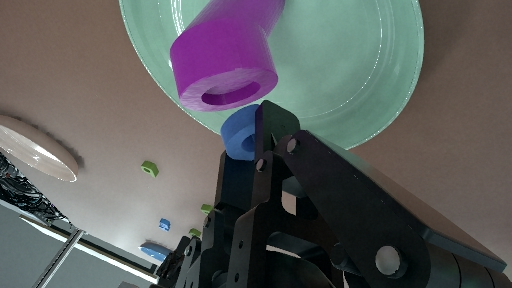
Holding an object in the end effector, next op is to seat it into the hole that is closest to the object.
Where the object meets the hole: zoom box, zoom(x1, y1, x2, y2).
zoom(170, 10, 320, 160)
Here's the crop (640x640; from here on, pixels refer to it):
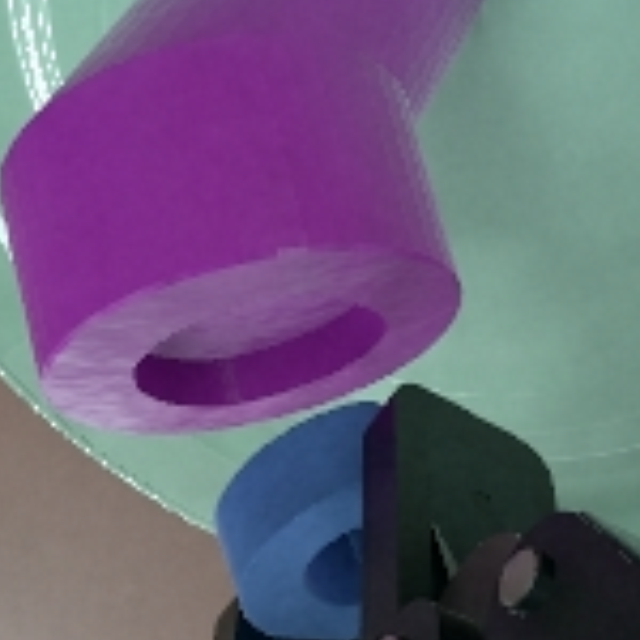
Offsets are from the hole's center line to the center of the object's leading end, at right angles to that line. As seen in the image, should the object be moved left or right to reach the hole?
Left
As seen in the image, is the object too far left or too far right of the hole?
Too far right
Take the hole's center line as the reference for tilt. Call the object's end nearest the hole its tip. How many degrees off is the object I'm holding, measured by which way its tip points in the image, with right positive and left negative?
-6°
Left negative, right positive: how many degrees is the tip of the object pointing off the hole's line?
-6°
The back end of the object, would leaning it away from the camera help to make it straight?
Yes
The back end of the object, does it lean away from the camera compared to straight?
No
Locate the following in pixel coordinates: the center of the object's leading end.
[332, 493]
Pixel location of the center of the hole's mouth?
[257, 355]
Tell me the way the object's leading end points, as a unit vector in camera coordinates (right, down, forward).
[-0.32, -0.78, 0.54]
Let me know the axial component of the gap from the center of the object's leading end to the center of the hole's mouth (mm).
19.5 mm
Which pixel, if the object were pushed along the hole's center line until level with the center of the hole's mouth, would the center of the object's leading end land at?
[295, 350]
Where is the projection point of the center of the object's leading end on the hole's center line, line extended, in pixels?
[293, 499]
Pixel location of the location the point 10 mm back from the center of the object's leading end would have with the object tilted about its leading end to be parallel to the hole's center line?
[352, 569]
